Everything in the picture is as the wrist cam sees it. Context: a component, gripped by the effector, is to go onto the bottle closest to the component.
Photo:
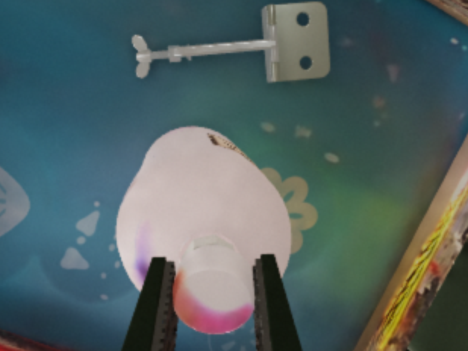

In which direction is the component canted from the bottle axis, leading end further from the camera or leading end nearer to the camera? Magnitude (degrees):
Nearer, 7 degrees
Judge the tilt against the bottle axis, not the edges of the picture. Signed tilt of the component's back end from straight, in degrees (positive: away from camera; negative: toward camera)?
+7°
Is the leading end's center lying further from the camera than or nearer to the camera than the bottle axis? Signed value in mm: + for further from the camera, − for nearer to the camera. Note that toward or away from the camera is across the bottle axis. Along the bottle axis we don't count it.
-2.1
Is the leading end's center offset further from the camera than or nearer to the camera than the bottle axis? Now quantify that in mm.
Nearer, 2.1 mm
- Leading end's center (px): (214, 279)
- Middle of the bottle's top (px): (211, 270)
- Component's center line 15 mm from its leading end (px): (213, 300)
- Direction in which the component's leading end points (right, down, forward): [-0.04, -0.34, 0.94]
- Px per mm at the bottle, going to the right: 2.6
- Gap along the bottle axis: 17.4 mm
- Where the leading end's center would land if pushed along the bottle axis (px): (211, 265)
